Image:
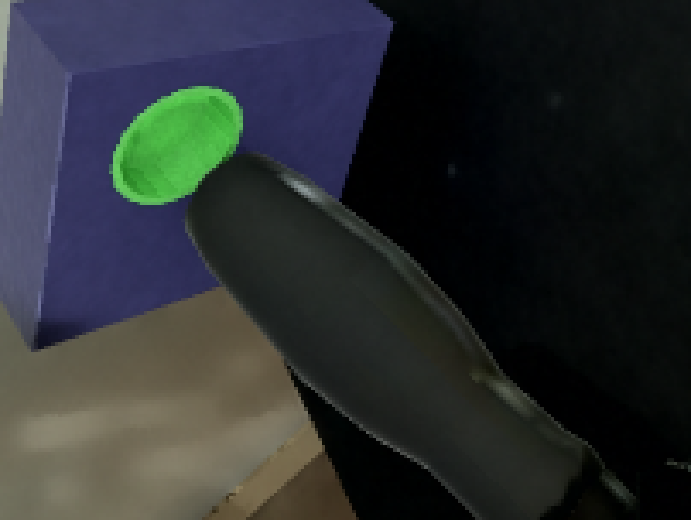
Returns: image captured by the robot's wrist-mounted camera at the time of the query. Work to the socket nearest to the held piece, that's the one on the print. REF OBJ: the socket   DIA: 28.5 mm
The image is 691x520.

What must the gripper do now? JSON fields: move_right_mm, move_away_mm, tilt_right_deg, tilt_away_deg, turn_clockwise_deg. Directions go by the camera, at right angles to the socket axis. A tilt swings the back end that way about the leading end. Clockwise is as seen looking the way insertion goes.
{"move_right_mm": -1.1, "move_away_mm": -10.4, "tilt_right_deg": -3, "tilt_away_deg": -7, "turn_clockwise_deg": 0}
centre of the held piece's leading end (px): (217,182)
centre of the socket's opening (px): (180,146)
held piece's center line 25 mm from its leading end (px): (285,251)
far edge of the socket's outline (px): (206,176)
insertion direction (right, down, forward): [-0.65, -0.52, 0.56]
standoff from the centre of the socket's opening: 6.9 mm
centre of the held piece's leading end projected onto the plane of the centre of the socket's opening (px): (202,165)
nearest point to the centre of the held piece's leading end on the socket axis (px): (195,164)
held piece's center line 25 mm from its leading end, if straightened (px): (276,250)
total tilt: 8 degrees
